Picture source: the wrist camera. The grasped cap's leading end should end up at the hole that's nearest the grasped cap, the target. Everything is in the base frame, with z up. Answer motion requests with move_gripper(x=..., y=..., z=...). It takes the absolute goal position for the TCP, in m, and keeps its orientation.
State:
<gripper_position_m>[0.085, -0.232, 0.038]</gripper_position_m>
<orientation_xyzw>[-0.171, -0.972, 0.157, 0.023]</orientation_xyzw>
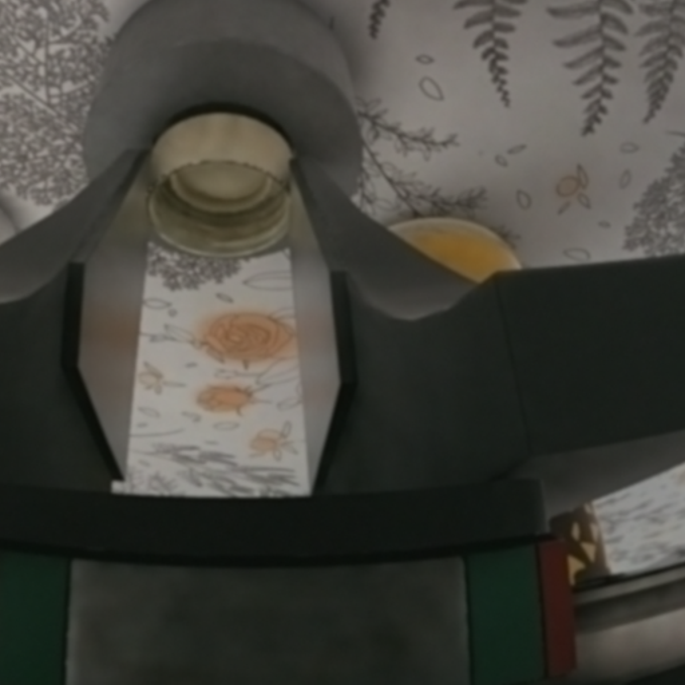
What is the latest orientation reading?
[-0.171, -0.972, 0.157, 0.023]

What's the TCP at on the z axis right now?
0.038 m

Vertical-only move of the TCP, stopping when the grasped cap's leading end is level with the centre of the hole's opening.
move_gripper(x=0.085, y=-0.232, z=0.034)

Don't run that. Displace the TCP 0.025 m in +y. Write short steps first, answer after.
Now at [0.085, -0.232, 0.038]
Move by [0.000, 0.025, 0.000]
x: 0.085 + 0.000 = 0.085
y: -0.232 + 0.025 = -0.207
z: 0.038 + 0.000 = 0.038
Answer: move_gripper(x=0.085, y=-0.207, z=0.038)
